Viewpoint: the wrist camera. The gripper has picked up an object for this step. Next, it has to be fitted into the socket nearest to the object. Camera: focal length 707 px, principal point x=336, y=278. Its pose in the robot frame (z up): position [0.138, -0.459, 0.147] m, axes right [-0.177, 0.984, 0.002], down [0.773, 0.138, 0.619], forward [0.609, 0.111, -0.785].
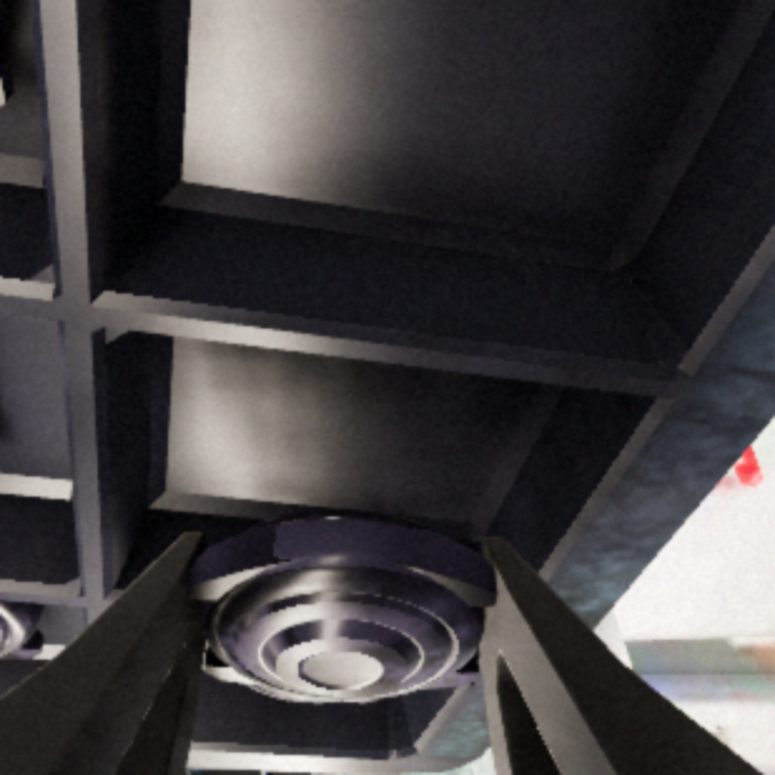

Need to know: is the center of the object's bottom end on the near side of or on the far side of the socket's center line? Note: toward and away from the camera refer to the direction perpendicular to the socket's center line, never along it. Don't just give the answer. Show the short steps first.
Leading end at x=343, y=580, socket at x=347, y=514
Gap along the axis ≈ 3.0 mm
Pushed straight in, it lands at x=342, y=561
Its miss has a component of 46.8 px to the far side
Scale that way ≈ 3.81 px/mm
Offset = 46.8 / 3.81 = 12.3 mm
Answer: Far side
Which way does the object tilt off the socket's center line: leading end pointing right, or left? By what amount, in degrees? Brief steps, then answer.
Leading end at x=343, y=580
10 mm back along its center line: x=342, y=650
If it were straight, that would be at x=343, y=649
The difference has a component of 1.8 px left
At about 7.28 px/mm, that's 1.8 / 7.28 = 0.2 mm
Its back end leans asin(0.2 / 10) = 1° that way, so its leading end points right
Answer: 1 degree right
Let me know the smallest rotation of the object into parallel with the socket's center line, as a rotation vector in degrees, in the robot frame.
[-1, -1, 0]
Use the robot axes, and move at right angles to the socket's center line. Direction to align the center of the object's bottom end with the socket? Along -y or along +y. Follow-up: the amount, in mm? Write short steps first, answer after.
Move right ≈ 0.8 mm, along [-0.19, 0.98, 0.00]
Move to the far side ≈ -12.3 mm, along [0.98, 0.19, 0.00]
y: 0.8 × 0.98 + -12.3 × 0.19 = -1.6 mm
Answer: 1.6 mm -y
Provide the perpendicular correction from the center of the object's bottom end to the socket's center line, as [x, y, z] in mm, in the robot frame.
[-12.2, -1.6, 0.0]
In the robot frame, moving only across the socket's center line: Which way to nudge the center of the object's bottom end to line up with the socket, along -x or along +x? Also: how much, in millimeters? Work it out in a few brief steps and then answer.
Move right ≈ 0.8 mm, along [-0.19, 0.98, 0.00]
Move to the far side ≈ -12.3 mm, along [0.98, 0.19, 0.00]
x: 0.8 × -0.19 + -12.3 × 0.98 = -12.2 mm
Answer: 12.2 mm -x
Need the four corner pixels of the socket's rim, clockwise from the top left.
x=94, y=327, x=671, y=401, x=508, y=634, x=105, y=599
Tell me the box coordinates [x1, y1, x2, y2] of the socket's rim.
[94, 327, 671, 634]
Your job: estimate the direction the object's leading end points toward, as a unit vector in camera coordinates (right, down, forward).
[0.02, -0.62, 0.78]
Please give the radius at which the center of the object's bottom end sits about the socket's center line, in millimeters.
12.3
